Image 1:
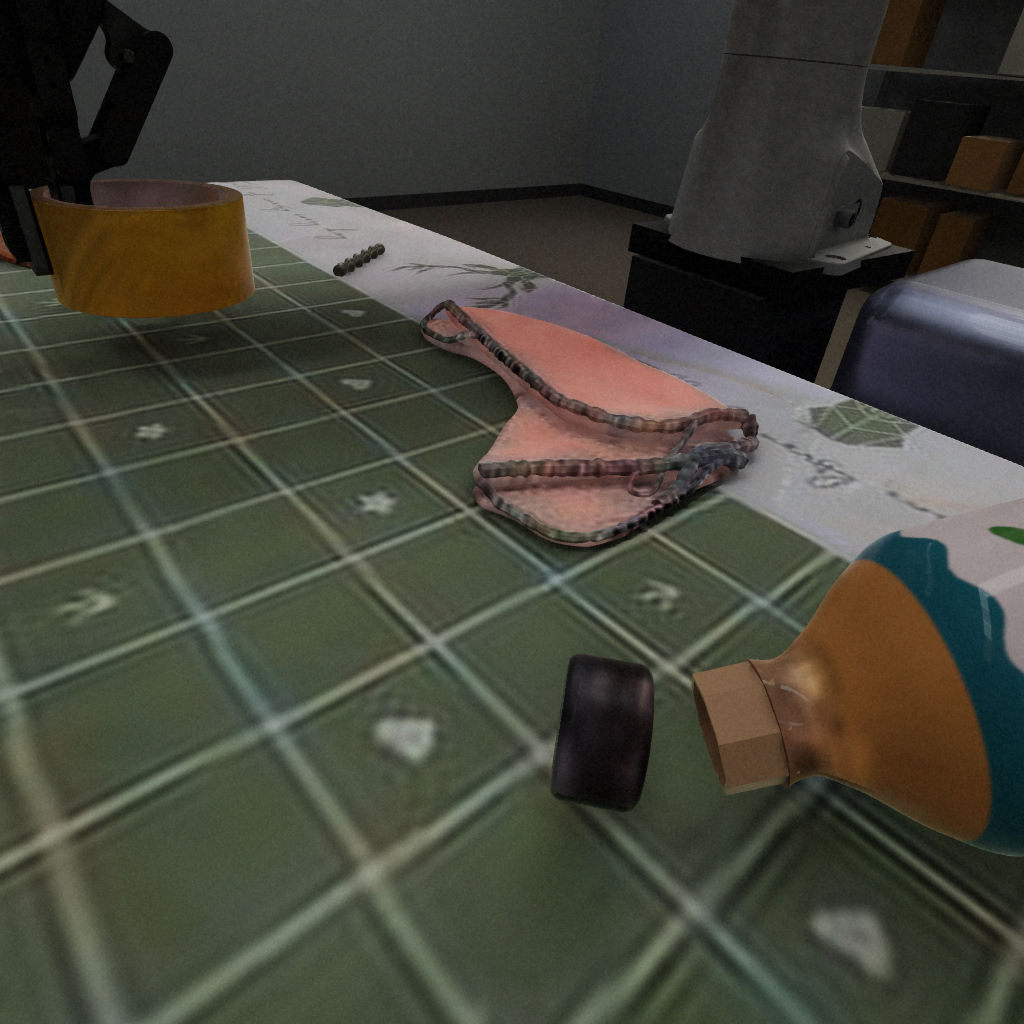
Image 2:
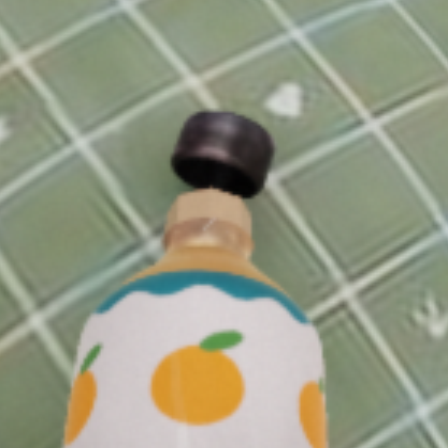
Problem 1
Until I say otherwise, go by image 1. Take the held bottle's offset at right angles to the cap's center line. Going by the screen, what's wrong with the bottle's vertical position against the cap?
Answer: It's high
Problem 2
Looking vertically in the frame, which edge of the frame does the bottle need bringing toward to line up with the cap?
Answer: The bottom edge
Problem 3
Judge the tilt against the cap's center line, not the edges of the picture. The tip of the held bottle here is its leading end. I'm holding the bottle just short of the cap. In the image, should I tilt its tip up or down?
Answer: Up
